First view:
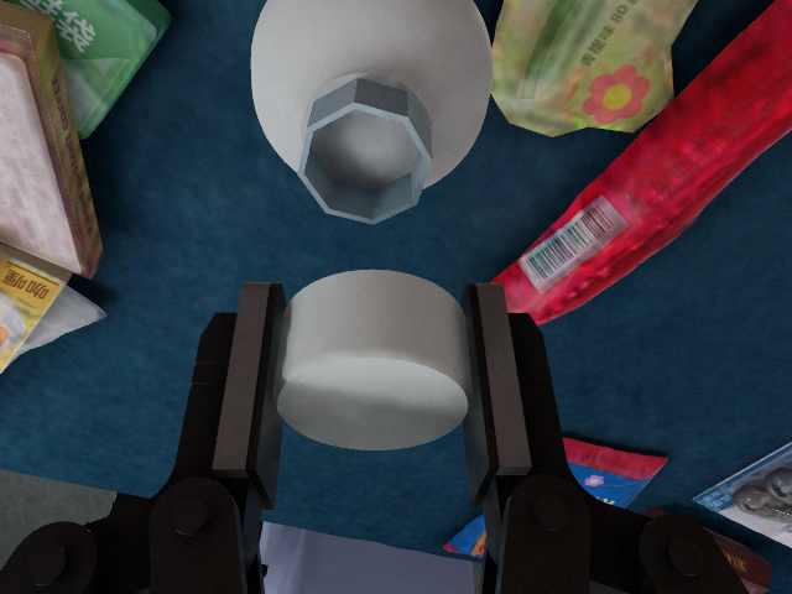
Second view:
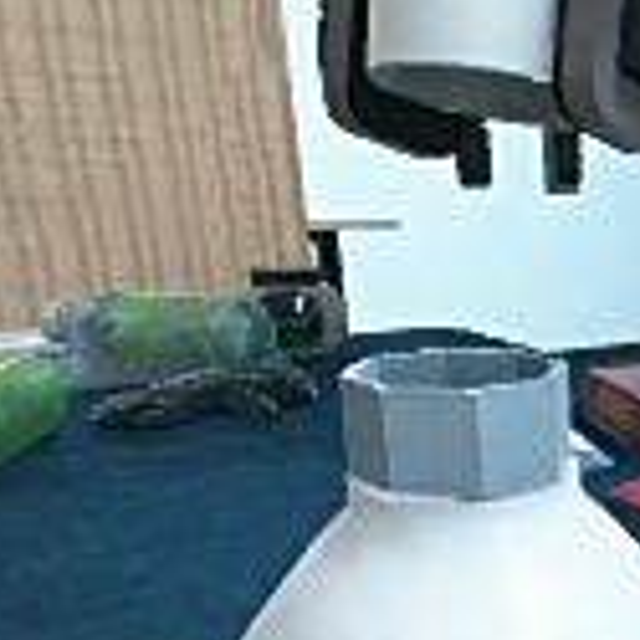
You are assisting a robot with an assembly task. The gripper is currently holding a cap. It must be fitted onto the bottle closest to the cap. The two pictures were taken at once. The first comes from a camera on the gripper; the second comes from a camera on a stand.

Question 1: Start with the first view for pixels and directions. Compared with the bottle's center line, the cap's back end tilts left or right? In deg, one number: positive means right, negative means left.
1.4
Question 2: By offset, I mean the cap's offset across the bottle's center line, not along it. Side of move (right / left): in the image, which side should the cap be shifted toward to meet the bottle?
Left
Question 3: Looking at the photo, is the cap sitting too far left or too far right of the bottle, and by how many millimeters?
Too far right, 4.5 mm
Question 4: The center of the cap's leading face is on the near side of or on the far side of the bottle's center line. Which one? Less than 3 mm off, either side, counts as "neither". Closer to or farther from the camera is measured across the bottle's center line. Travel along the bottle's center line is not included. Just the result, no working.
far side
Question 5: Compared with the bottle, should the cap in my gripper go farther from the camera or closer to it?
It should go closer to the camera.
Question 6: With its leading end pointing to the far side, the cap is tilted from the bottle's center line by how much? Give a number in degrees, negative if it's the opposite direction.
-10.6
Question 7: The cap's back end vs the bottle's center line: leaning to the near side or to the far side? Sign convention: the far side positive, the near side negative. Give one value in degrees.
10.6
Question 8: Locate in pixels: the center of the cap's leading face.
(374, 329)
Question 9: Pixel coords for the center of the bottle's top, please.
(364, 167)
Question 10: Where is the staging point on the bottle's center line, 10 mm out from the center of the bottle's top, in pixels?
(362, 190)
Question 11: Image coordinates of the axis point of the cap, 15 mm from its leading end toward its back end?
(373, 397)
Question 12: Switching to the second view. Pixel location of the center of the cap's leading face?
(503, 99)
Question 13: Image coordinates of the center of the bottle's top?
(458, 368)
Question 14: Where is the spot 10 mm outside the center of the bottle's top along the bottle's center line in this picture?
(452, 295)
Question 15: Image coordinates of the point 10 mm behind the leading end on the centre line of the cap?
(507, 24)
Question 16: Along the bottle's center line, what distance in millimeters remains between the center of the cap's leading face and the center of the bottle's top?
35.5 mm
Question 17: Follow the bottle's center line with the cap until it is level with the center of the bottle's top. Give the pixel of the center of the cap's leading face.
(518, 348)
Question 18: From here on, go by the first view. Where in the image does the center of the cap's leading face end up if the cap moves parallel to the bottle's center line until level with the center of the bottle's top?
(379, 228)
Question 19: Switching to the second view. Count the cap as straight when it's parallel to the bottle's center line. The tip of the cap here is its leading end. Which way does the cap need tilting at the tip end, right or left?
Right
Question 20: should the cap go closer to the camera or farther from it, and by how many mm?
closer to the camera, 14.1 mm
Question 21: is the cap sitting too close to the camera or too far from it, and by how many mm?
too far from the camera, 14.1 mm
